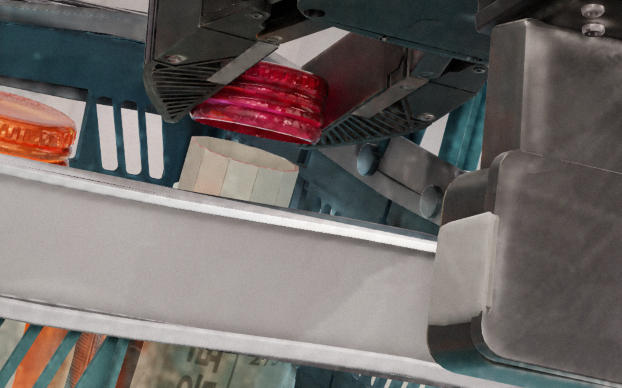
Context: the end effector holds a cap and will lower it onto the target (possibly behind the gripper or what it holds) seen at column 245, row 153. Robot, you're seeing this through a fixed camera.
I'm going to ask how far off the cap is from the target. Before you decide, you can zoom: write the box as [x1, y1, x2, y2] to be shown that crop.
[140, 60, 340, 260]
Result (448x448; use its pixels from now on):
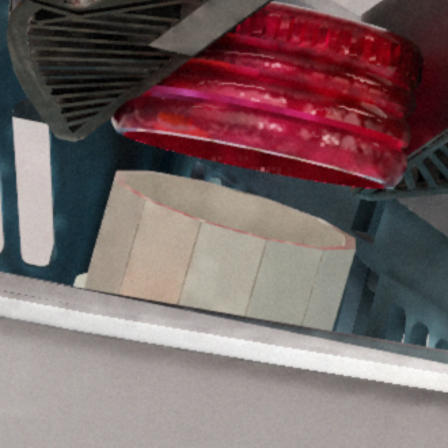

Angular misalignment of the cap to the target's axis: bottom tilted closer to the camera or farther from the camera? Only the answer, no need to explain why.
closer

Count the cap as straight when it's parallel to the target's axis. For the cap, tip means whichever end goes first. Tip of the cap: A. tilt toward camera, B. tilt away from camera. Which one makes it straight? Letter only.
B

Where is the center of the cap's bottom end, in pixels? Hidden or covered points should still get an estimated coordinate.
(253, 162)

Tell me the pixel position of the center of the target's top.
(236, 209)

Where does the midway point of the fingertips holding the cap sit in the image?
(221, 78)

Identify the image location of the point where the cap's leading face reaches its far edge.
(253, 170)

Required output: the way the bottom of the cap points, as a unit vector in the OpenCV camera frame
[-0.20, 0.98, -0.04]

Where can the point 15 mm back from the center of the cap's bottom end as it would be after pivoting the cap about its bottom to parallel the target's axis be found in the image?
(285, 51)

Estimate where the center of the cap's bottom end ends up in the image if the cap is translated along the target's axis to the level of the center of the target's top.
(239, 210)
